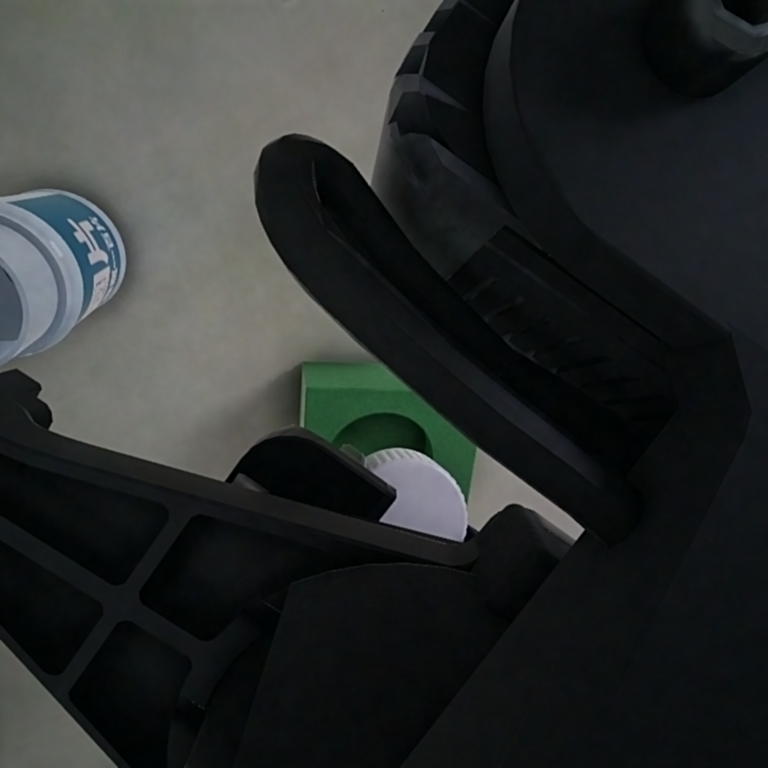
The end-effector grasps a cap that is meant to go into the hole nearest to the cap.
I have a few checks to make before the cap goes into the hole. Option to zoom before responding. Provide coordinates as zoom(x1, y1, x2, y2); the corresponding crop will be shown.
zoom(250, 360, 480, 590)
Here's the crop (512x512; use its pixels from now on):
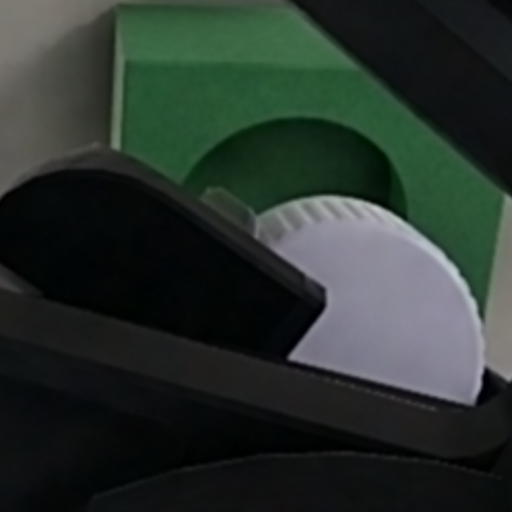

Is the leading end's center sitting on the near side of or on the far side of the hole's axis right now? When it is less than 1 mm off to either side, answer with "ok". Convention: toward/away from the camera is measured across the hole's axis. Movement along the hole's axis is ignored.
ok

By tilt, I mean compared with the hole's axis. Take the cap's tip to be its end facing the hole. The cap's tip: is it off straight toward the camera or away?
Away, by 20°.

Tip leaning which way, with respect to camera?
Away from the camera.
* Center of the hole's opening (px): (289, 227)
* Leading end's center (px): (323, 325)
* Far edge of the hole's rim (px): (321, 323)
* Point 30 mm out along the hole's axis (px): (326, 337)
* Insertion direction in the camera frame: [-0.17, -0.37, 0.92]
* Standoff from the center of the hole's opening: 26.7 mm
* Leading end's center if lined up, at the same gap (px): (321, 323)
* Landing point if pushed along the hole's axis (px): (290, 229)
